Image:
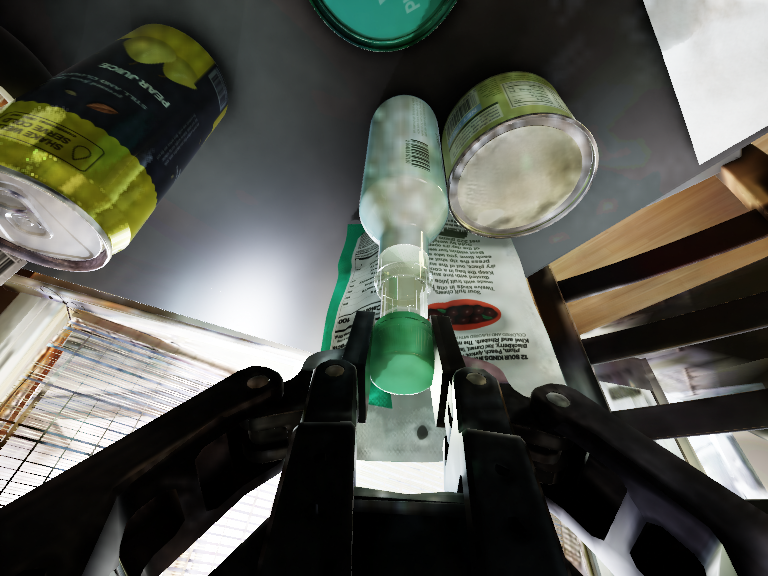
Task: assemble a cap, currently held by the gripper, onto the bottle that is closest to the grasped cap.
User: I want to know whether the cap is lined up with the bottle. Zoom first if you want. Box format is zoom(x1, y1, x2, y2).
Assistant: zoom(330, 290, 460, 420)
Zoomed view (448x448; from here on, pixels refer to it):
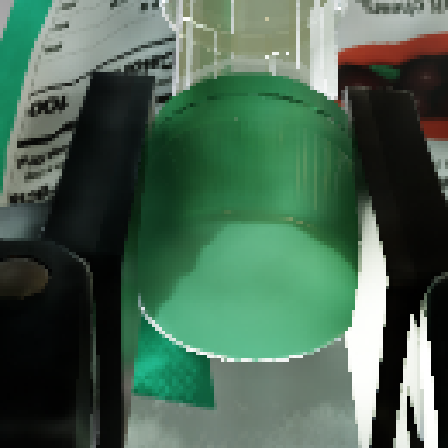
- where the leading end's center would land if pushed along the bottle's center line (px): (252, 95)
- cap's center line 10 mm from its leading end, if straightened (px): (252, 233)
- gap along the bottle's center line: 0.0077 m
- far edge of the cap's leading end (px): (252, 225)
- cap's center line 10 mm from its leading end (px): (250, 219)
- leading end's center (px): (252, 152)
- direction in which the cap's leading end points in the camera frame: [0.07, -0.60, 0.80]
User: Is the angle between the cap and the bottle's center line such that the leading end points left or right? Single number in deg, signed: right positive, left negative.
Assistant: 1
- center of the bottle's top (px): (253, 102)
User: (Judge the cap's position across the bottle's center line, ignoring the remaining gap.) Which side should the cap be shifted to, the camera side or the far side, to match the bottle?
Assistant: The far side, 1.6 mm.
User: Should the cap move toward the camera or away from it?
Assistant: away
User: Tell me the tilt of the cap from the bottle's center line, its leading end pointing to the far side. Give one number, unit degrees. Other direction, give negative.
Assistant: 16
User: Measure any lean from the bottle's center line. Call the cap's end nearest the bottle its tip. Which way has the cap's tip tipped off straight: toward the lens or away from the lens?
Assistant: Away from the lens, by 16°.
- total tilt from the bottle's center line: 16 degrees
